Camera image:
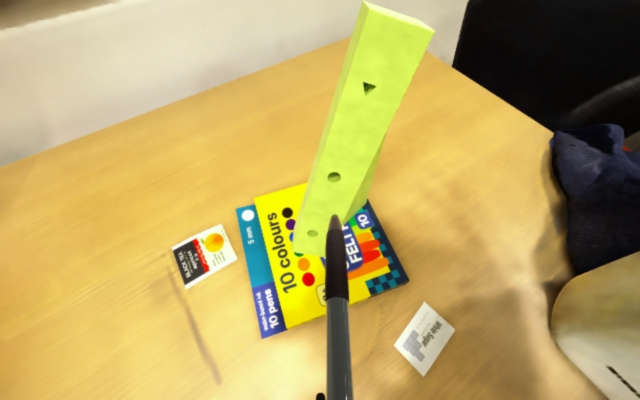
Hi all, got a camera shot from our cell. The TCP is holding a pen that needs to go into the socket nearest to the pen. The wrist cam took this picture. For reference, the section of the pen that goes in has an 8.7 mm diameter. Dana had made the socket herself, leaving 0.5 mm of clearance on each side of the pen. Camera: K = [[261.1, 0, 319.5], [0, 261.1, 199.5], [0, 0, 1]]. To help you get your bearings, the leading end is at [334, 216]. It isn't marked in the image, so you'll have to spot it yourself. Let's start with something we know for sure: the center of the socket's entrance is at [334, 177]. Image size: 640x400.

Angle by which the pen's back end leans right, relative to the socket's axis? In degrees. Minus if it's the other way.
-0.3
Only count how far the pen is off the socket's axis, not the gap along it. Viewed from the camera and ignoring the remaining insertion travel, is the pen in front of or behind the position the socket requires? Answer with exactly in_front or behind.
in_front
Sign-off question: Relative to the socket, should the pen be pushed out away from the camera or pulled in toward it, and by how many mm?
Out away from the camera, 3 mm
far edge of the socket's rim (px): [334, 182]
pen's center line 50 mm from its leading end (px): [336, 295]
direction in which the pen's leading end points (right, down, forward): [0.02, -0.68, 0.74]
